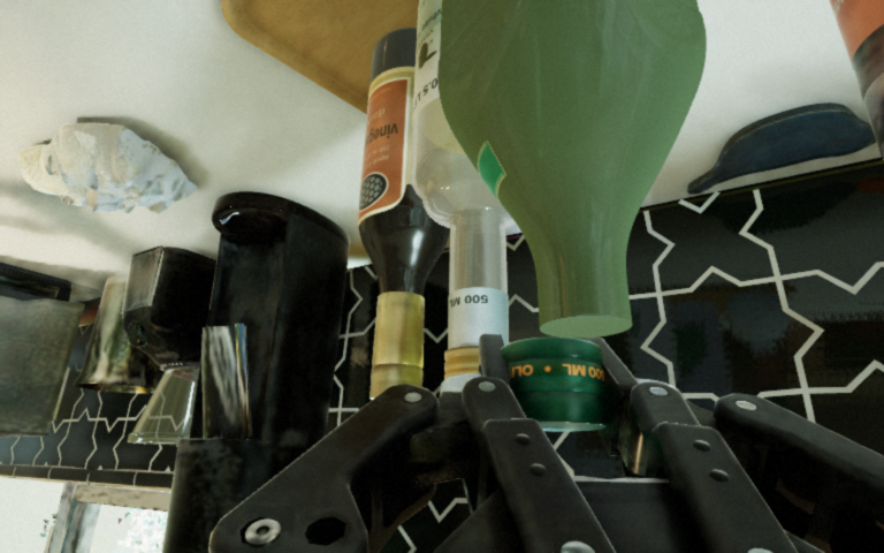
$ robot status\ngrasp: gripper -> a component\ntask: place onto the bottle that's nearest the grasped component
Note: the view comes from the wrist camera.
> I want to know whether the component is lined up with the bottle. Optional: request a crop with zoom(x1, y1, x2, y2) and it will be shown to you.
zoom(430, 270, 670, 510)
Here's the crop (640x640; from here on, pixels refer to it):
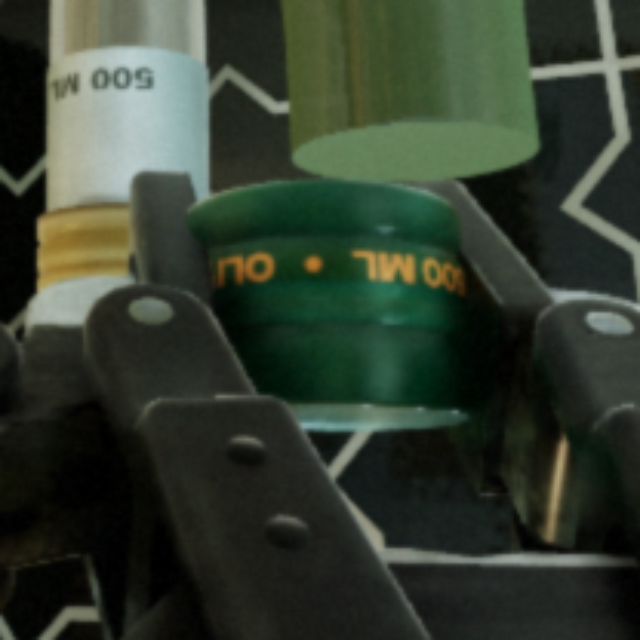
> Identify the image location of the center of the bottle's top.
(412, 154)
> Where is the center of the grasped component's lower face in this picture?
(317, 211)
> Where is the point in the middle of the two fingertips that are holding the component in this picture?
(287, 243)
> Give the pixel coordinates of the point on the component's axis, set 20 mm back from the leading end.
(326, 389)
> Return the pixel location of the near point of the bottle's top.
(415, 121)
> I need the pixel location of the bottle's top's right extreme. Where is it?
(540, 149)
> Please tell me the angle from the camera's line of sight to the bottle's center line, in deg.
76 degrees
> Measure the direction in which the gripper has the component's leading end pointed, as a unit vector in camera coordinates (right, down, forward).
[0.03, -0.93, 0.37]
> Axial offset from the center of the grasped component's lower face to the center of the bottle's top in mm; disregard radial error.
3.1 mm
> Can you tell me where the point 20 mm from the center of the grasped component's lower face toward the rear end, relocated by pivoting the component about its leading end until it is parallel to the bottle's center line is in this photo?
(328, 389)
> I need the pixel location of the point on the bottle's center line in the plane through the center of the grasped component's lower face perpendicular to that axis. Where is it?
(415, 183)
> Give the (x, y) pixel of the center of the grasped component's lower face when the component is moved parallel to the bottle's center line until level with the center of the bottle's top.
(316, 185)
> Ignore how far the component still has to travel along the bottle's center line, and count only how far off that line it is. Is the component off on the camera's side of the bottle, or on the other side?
the other side
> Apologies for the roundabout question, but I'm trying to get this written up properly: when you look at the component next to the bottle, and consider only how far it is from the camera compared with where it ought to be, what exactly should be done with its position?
Move it closer to the camera
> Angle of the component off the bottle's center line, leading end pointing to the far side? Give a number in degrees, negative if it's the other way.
+2
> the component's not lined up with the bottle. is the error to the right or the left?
to the left
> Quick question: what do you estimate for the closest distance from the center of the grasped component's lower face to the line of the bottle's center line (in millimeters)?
16.4 mm
